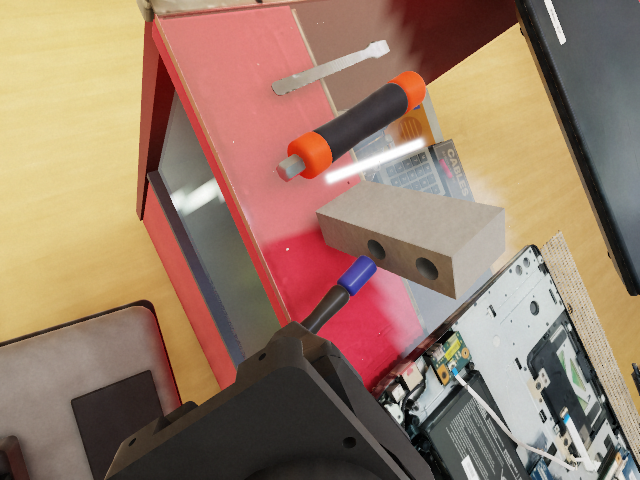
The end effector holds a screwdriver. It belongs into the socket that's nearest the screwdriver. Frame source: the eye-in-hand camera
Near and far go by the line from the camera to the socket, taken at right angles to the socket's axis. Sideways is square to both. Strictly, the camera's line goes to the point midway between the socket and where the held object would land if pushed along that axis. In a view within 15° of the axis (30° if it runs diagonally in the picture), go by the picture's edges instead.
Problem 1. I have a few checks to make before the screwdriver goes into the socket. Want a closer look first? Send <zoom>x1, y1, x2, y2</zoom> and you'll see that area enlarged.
<zoom>300, 230, 400, 330</zoom>
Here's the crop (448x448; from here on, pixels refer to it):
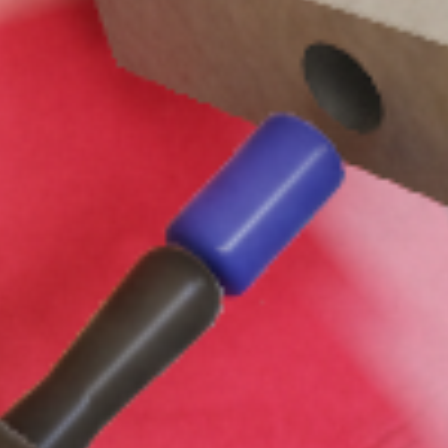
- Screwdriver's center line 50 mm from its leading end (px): x=62, y=418

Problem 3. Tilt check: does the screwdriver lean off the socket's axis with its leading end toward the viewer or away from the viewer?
Toward

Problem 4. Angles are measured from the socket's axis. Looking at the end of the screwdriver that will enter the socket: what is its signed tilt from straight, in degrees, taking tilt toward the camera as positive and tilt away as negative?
5°

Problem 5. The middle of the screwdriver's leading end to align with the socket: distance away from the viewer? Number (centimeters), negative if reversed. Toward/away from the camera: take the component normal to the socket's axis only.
-0.34

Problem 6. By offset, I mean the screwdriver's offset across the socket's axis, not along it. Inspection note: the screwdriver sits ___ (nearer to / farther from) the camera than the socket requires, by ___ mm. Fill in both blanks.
Farther from, 3.4 mm
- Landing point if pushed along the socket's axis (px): x=346, y=115
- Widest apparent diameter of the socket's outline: 107 px
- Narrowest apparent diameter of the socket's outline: 57 px
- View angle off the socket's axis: 58 degrees
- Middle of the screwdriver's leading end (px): x=309, y=144
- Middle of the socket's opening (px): x=342, y=88
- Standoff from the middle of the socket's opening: 0.74 cm
